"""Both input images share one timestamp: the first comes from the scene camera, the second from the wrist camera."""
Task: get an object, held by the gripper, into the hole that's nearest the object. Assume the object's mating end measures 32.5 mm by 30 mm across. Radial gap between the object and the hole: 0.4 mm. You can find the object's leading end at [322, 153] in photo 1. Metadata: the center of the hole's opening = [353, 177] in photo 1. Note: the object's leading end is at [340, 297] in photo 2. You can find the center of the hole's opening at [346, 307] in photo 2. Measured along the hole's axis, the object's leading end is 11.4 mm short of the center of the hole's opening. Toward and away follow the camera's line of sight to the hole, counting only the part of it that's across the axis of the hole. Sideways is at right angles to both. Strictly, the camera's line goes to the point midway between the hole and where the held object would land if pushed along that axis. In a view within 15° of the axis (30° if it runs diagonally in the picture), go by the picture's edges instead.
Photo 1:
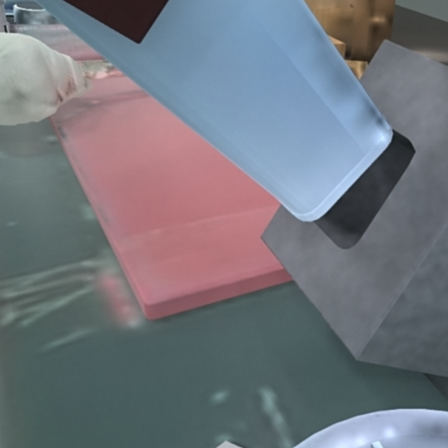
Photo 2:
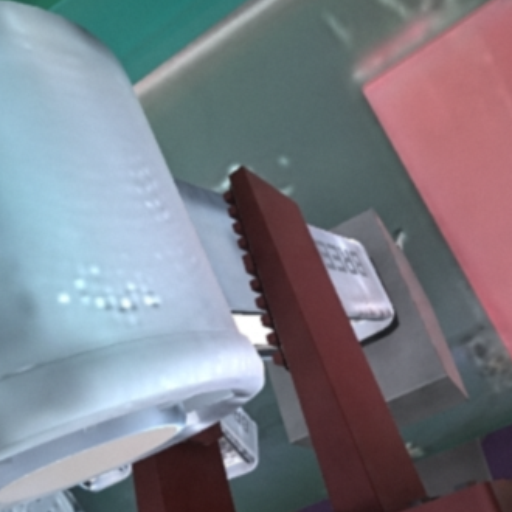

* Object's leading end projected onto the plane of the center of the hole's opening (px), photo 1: [353, 170]
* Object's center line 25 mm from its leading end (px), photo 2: [308, 293]
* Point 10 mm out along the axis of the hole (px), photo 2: [336, 297]
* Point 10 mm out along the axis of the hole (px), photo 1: [326, 163]
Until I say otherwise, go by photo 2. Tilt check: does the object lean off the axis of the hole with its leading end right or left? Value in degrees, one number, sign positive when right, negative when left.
+4.2
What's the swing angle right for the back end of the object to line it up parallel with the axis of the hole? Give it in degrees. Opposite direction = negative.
+4.2
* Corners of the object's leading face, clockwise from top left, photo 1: [332, 85], [402, 133], [310, 231], [250, 171]
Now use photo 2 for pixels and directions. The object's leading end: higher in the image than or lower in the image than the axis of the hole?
Lower
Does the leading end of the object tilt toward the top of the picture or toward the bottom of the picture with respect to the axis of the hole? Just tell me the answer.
Up
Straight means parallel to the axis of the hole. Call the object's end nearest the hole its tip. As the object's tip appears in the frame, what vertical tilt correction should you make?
Tip tilted down
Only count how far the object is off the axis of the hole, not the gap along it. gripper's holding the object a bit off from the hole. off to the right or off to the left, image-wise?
to the right
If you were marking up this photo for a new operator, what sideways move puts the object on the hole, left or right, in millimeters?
Left, 2.1 mm
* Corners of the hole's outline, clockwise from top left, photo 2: [295, 287], [369, 249], [403, 328], [322, 365]
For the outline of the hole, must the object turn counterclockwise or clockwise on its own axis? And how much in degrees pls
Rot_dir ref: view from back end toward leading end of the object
0.1° counterclockwise
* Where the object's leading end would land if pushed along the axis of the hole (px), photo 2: [351, 308]
